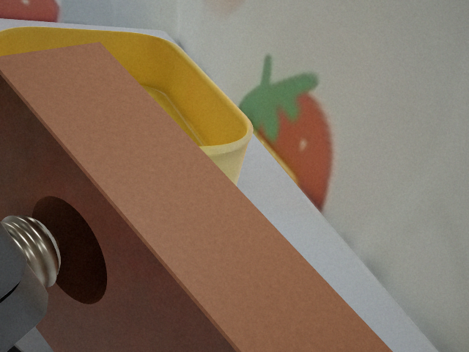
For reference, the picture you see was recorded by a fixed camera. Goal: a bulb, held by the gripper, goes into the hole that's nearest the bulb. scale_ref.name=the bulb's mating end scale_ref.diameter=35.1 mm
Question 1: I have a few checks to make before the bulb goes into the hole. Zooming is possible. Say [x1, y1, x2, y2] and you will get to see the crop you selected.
[0, 72, 280, 352]
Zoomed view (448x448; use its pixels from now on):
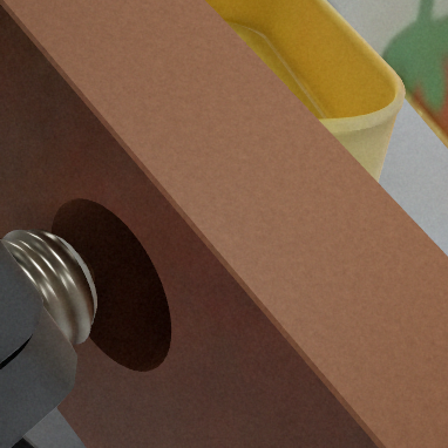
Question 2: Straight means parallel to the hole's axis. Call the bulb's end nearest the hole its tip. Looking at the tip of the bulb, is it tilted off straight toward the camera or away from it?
Toward
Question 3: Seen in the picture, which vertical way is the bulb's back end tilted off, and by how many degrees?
Down, 2.1°
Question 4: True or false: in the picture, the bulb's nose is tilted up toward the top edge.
True
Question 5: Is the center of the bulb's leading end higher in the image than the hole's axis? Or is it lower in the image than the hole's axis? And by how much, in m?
0.005 m higher
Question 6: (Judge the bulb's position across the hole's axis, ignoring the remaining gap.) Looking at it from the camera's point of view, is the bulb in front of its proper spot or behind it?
behind
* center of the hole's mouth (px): (107, 286)
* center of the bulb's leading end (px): (86, 267)
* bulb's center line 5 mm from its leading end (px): (63, 279)
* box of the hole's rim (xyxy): [50, 198, 171, 371]
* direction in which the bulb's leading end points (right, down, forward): [0.60, -0.36, 0.72]
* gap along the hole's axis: 0.001 m
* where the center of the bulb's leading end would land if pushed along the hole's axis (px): (91, 264)
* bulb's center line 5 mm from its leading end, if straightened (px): (63, 278)
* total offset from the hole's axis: 0.006 m
